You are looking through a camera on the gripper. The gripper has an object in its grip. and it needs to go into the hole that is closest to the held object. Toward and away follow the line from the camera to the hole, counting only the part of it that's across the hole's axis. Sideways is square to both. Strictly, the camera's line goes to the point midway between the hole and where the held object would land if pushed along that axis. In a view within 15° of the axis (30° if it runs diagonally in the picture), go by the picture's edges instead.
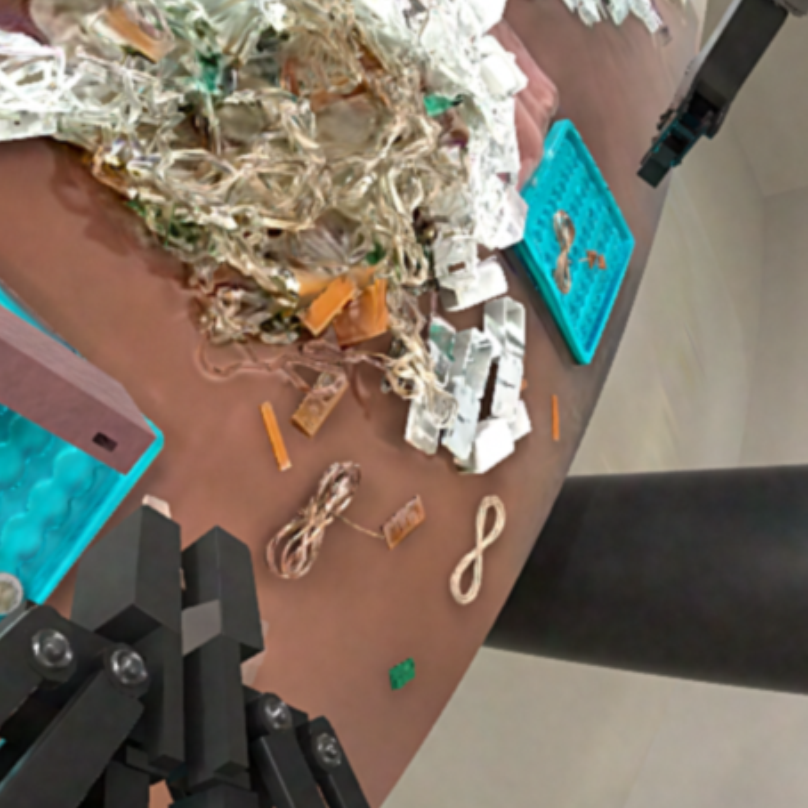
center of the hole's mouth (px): (105, 442)
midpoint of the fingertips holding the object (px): (166, 533)

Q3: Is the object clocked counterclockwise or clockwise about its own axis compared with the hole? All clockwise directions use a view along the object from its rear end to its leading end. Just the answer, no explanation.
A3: counterclockwise
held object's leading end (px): (155, 501)
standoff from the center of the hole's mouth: 20.0 mm
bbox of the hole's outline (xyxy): [91, 431, 118, 452]

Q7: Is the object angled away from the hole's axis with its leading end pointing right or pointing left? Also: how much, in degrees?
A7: Hard to tell from this view: probably between 4° right and 41° right. I'd look again from closer, or from another side.
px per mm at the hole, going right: 5.3

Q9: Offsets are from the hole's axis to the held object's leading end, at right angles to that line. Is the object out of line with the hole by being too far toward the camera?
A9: No
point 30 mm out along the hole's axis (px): (152, 531)
